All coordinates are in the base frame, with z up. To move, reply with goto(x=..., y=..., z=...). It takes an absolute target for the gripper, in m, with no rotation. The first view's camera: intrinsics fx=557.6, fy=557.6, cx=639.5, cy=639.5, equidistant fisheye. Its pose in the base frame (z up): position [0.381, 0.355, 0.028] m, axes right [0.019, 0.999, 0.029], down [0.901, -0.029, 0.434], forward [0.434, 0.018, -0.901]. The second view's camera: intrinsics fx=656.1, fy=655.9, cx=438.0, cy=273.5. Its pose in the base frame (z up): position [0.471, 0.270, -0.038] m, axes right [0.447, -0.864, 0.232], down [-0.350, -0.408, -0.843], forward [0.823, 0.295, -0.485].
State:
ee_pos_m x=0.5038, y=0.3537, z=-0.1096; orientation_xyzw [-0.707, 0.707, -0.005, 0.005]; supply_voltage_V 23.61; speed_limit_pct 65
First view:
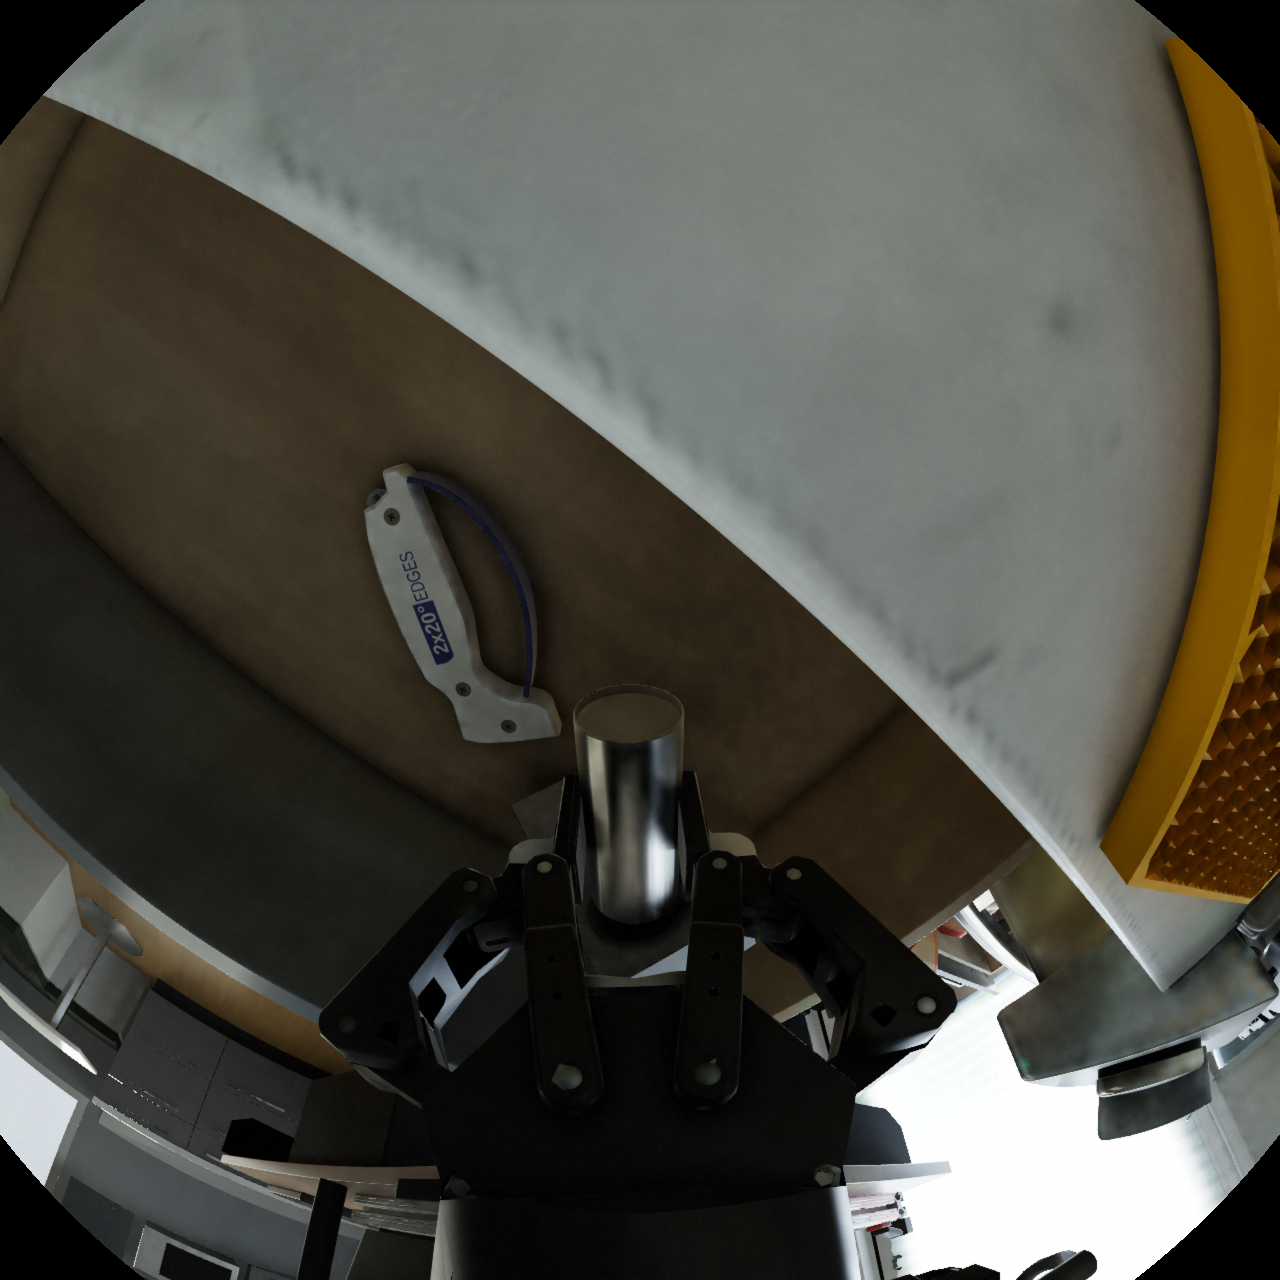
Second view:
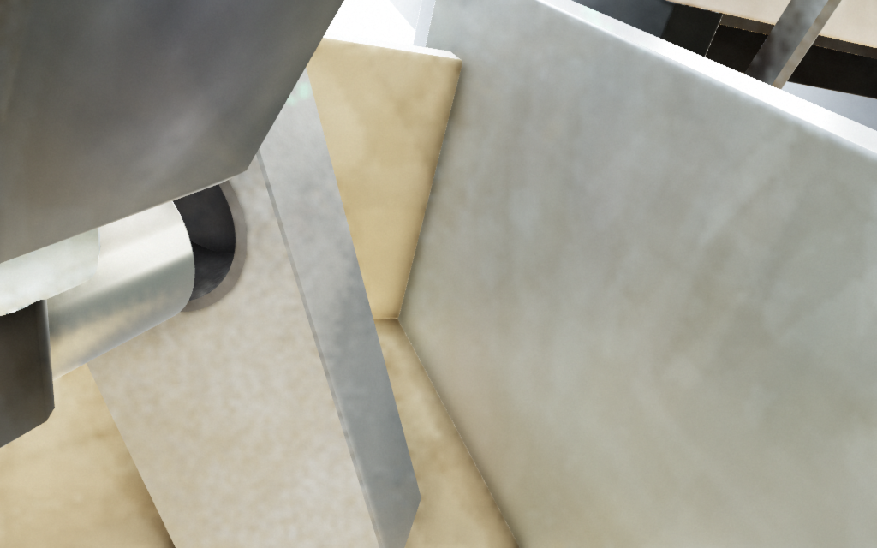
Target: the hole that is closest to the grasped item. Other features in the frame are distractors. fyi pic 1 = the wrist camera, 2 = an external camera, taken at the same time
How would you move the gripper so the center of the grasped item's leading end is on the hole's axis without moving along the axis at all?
goto(x=0.5039, y=0.3535, z=-0.1075)
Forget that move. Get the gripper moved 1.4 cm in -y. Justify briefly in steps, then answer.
Now at x=0.5038, y=0.3537, z=-0.1096
Move by x=0.0000, y=-0.0140, z=0.0000
x: 0.5038 + 0.0000 = 0.5038
y: 0.3537 - 0.0140 = 0.3397
z: -0.1096 + 0.0000 = -0.1096
Answer: goto(x=0.5038, y=0.3397, z=-0.1096)
